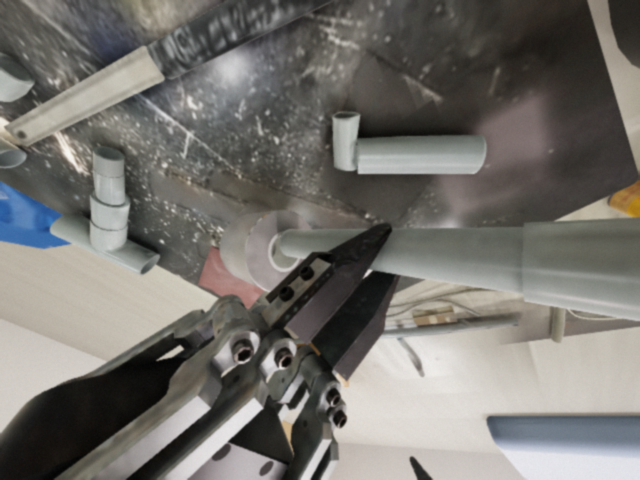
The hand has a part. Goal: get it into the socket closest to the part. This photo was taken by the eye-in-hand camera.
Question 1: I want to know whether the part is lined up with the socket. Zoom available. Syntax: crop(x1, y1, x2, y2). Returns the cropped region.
crop(240, 170, 350, 280)
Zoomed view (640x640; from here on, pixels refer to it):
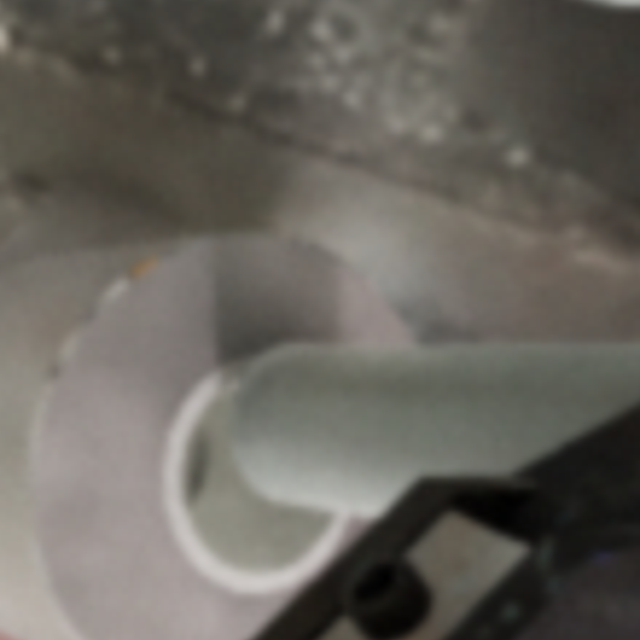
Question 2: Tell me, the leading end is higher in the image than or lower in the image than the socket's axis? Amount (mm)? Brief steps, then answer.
Leading end at (289, 423), socket at (266, 475)
Gap along the axis ≈ 2.2 mm
Pushed straight in, it lands at (279, 423)
Its miss has a component of 53.2 px toward the top of the picture
Scale that way ≈ 7.33 px/mm
Offset = 53.2 / 7.33 = 7.3 mm
Final answer: higher, 7.3 mm
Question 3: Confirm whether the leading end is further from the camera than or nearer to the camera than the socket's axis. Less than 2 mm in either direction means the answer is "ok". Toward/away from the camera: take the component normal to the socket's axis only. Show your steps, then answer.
Leading end at (289, 423), socket at (266, 475)
Gap along the axis ≈ 2.2 mm
Pushed straight in, it lands at (279, 423)
Its miss has a component of 7.0 px further from the camera
Scale that way ≈ 6.15 px/mm
Offset = 7.0 / 6.15 = 1.1 mm
Final answer: ok
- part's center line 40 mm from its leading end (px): (493, 438)
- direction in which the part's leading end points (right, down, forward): [-0.68, -0.03, 0.74]
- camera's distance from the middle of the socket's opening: 15.9 cm
